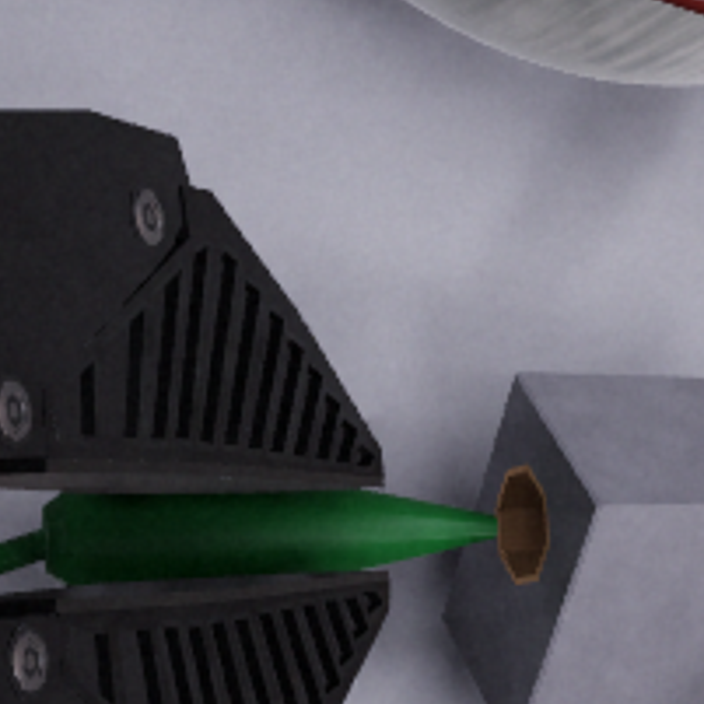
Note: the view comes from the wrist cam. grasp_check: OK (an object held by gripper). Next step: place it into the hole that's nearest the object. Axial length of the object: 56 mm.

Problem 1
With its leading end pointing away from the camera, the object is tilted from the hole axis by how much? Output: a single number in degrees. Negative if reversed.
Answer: -8
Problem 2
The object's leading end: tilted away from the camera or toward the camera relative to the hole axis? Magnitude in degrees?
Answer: 8 deg toward
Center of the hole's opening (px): x=521, y=525
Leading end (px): x=495, y=526
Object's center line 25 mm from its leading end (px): x=274, y=533
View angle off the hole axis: 65 deg
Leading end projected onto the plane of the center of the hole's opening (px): x=523, y=525
